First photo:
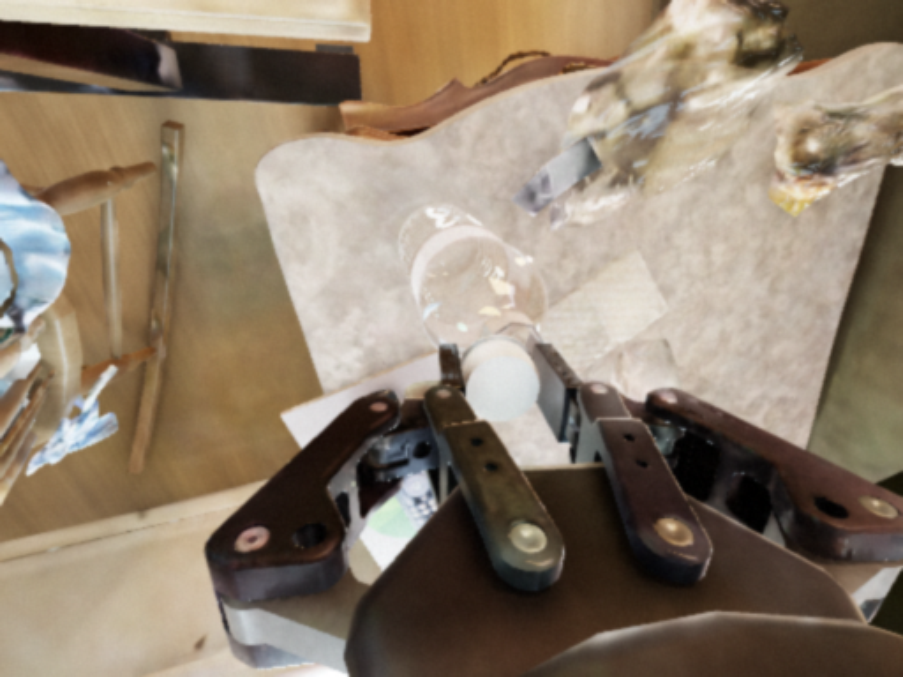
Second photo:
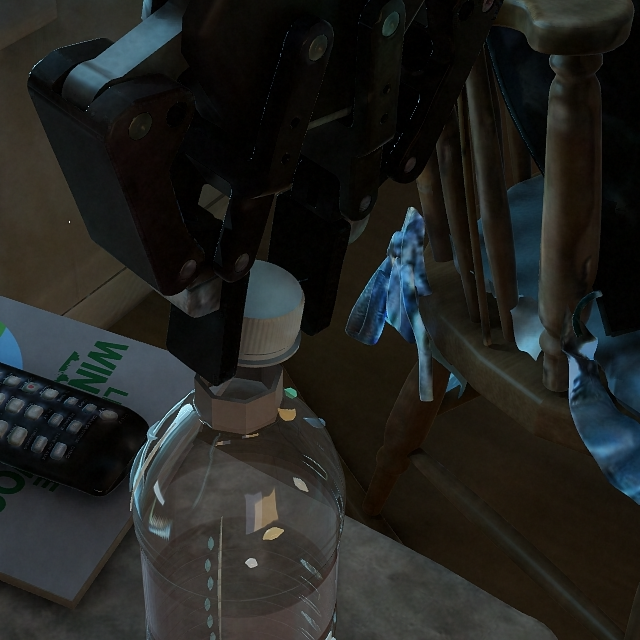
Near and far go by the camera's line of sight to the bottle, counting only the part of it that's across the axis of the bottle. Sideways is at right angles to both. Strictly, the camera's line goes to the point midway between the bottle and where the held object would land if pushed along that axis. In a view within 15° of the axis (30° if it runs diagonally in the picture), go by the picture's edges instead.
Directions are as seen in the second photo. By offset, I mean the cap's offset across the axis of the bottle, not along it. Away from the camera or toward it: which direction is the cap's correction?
Toward the camera.
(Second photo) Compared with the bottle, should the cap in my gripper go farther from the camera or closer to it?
It should go closer to the camera.
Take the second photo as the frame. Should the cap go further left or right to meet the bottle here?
left
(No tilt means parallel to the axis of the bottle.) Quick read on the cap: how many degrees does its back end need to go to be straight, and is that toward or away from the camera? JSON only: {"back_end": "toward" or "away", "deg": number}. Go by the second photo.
{"back_end": "toward", "deg": 2}
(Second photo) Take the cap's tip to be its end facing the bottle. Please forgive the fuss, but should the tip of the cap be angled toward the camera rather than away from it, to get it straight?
No
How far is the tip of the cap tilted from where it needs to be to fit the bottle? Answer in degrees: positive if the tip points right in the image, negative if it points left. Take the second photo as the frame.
-7°
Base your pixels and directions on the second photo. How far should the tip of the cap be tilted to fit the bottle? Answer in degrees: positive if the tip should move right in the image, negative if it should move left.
+7°
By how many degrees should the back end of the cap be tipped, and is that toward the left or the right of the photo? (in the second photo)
7°, toward the left.
